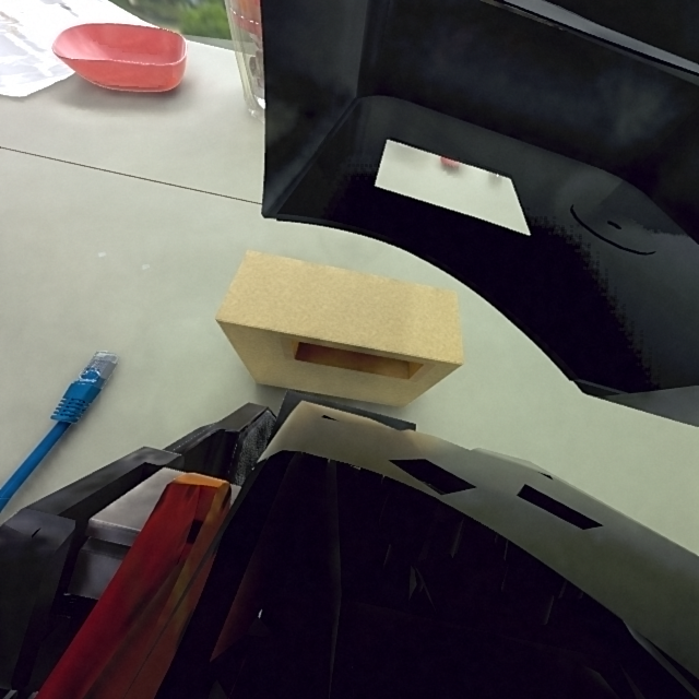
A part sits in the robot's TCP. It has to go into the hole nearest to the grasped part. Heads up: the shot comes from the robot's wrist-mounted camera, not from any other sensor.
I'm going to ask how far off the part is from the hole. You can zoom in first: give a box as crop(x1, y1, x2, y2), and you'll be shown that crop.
crop(250, 260, 520, 530)
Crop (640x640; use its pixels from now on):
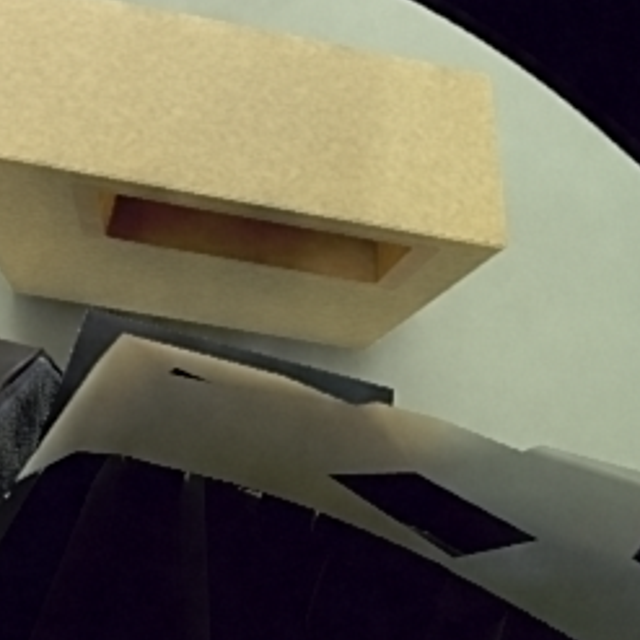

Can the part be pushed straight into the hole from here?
Not yet. Tilt the part's tail end 4° to the right and 4° further from the camera, pivoting on its leading end. Roll it 2° anticlockwise, as seen from its tail end. Shift the part 9.3 mm nearer to the camera. Then slide it straight in.

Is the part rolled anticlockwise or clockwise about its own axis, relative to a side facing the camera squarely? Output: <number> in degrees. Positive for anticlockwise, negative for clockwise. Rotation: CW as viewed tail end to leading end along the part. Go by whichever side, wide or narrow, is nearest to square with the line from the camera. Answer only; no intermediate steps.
-7
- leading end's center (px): [233, 363]
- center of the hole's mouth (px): [249, 241]
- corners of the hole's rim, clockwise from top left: [97, 190], [413, 246], [375, 284], [105, 237]
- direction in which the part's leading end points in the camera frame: [0.20, -0.82, 0.54]
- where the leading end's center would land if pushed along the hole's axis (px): [247, 261]
